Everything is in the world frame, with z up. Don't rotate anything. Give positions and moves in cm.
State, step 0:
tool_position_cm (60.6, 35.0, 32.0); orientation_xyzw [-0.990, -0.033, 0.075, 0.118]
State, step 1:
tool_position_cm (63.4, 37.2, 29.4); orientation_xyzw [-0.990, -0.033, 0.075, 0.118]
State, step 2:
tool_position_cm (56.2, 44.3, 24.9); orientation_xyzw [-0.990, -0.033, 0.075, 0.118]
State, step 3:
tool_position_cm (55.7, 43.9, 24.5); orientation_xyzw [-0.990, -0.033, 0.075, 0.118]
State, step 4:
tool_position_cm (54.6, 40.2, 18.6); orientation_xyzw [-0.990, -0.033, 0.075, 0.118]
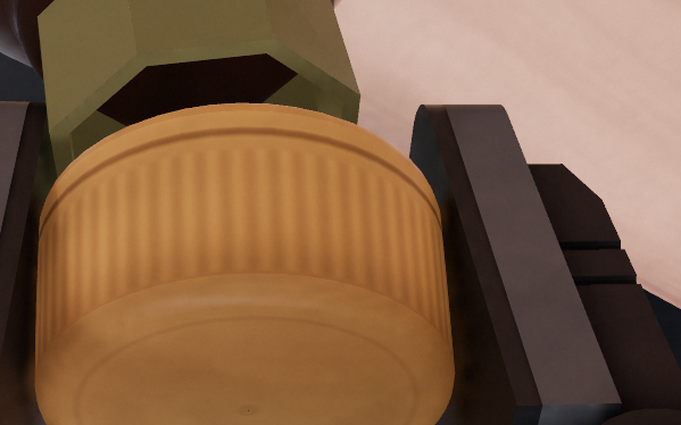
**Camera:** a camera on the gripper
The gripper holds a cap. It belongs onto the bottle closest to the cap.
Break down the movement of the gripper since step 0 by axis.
(-6.0, 5.2, -13.4)

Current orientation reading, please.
[-0.990, -0.033, 0.075, 0.118]

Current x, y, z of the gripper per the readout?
(54.6, 40.2, 18.6)
